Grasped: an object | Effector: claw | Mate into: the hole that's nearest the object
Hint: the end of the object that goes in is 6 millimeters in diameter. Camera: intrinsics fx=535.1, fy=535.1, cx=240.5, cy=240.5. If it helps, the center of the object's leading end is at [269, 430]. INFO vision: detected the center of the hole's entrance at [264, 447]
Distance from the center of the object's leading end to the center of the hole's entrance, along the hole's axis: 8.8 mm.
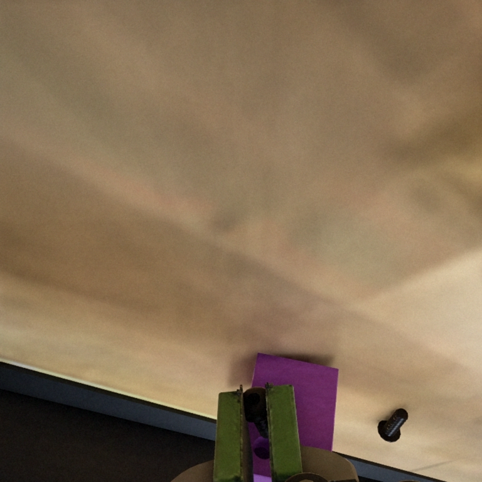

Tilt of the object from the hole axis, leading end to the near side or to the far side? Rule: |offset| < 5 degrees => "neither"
neither
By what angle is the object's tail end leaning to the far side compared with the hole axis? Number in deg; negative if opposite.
1.4
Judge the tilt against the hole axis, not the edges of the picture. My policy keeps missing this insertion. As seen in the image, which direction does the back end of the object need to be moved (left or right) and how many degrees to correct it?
Right, 20.7 degrees
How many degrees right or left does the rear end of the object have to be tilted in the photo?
20.7° right.
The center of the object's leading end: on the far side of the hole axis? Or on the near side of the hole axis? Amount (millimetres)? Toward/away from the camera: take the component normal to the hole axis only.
2.5 mm to the far side
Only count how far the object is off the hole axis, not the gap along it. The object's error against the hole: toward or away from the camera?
Away
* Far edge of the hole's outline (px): [267, 436]
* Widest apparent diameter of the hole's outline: 23 px
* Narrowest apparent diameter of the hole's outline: 22 px
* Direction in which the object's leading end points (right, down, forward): [0.26, 0.69, 0.67]
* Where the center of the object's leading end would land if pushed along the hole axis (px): [266, 439]
